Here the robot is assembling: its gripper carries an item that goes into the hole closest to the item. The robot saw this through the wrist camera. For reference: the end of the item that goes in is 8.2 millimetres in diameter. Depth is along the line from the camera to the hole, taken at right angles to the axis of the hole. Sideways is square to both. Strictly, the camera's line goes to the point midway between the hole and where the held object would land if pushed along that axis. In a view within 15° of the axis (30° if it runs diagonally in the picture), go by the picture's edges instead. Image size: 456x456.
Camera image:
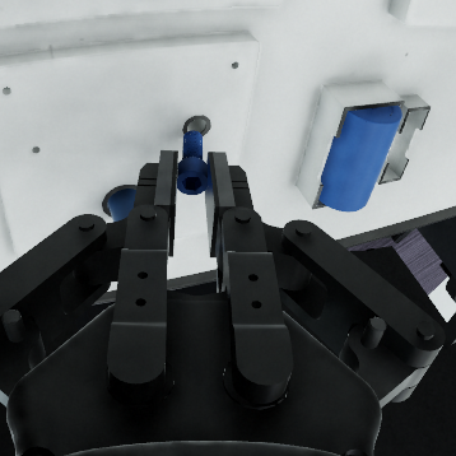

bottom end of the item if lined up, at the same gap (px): (201, 134)
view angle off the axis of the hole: 41°
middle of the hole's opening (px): (196, 127)
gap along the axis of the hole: 6 mm
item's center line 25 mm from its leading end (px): (191, 177)
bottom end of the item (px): (192, 137)
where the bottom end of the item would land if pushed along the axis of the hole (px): (188, 129)
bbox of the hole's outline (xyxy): [187, 118, 206, 135]
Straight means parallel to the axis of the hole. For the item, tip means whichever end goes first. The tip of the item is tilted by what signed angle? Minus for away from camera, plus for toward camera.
-9°
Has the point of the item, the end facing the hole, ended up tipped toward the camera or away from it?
Away from it
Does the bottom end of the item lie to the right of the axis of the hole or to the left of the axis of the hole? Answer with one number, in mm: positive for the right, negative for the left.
-4
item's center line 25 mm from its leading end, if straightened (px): (213, 175)
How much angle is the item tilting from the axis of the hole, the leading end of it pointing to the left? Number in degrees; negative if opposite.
-18
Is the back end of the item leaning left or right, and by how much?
Left, 18°
